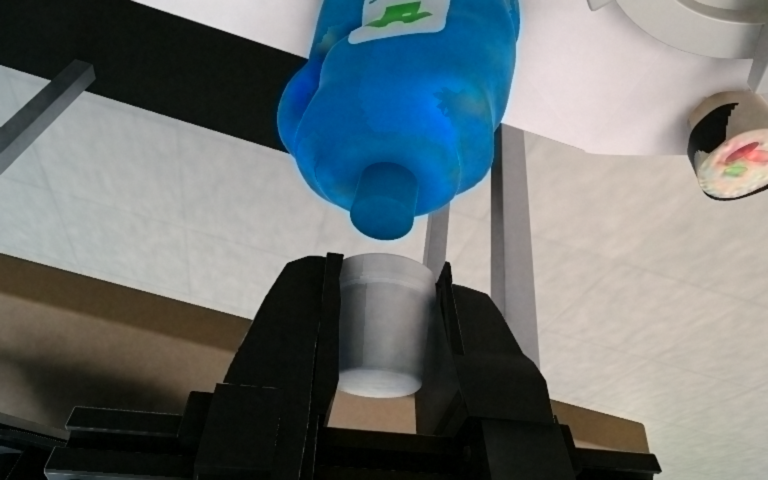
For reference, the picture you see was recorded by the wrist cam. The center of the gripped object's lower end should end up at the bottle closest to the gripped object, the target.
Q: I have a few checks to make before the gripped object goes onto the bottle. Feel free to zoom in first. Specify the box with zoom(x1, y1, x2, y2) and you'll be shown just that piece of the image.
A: zoom(240, 60, 590, 410)
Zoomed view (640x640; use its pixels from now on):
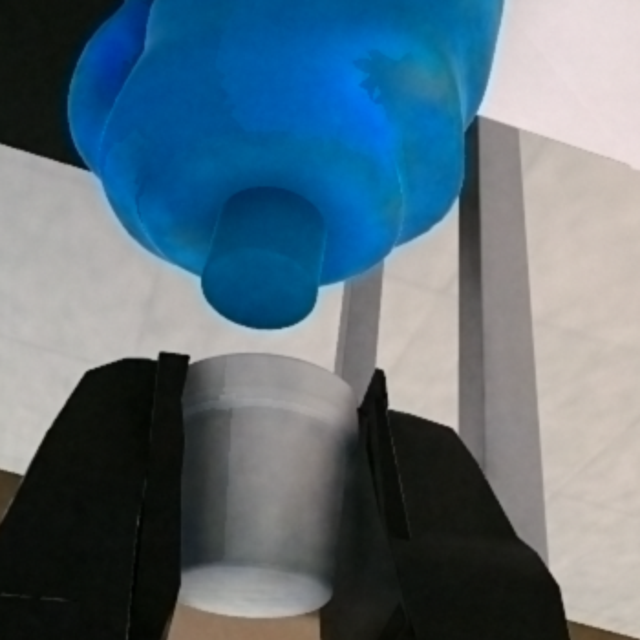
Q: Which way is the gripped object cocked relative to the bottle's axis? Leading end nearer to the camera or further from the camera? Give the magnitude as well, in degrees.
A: Nearer, 6 degrees
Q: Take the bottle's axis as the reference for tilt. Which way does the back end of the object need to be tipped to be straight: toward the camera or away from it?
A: The back end needs to be tipped toward the camera.
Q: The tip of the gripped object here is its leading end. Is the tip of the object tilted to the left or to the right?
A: The tip is tilted to the left.
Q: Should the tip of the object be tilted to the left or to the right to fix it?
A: The tip should be tilted to the right.
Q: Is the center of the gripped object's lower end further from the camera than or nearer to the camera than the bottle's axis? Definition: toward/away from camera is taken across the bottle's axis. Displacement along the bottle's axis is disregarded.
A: Further
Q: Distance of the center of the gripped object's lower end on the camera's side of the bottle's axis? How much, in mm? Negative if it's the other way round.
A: -5.5
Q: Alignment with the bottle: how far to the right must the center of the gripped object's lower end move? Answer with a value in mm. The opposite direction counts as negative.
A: -2.9
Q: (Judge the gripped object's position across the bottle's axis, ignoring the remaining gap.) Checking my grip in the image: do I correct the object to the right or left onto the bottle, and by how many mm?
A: Left, 2.9 mm
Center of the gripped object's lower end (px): (259, 403)
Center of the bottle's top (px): (258, 293)
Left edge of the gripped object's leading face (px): (160, 393)
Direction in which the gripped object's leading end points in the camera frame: [0.05, -0.83, 0.56]
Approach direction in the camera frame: [0.14, -0.75, 0.65]
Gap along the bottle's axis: 13.4 mm
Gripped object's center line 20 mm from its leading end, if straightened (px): (233, 549)
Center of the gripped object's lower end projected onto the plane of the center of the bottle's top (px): (274, 324)
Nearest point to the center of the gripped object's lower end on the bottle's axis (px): (241, 373)
